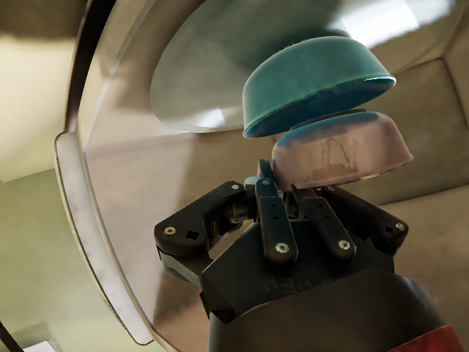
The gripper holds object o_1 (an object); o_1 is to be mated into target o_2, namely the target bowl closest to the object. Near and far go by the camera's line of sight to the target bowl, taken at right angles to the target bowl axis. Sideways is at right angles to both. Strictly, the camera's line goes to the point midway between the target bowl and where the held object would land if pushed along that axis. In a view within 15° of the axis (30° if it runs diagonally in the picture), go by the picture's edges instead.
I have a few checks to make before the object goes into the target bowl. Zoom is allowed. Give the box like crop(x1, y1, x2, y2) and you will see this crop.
crop(150, 0, 440, 290)
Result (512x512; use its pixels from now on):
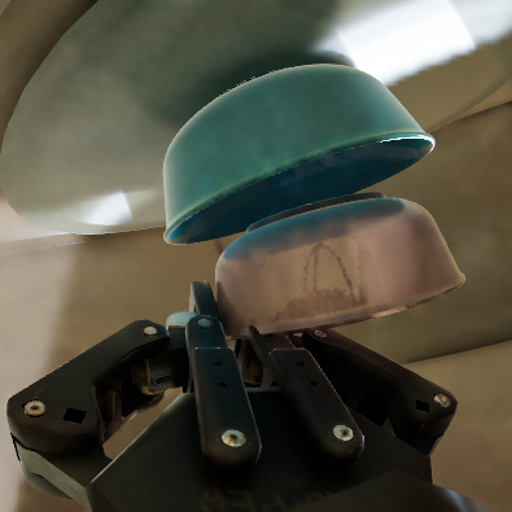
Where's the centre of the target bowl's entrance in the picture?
(301, 196)
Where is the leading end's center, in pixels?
(315, 212)
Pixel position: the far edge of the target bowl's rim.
(308, 210)
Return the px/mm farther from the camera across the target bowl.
0.4
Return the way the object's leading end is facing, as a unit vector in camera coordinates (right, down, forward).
[-0.24, -0.97, -0.03]
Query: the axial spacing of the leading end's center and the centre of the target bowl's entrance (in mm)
6.3
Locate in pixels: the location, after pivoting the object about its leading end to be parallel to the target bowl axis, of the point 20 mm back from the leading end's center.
(331, 255)
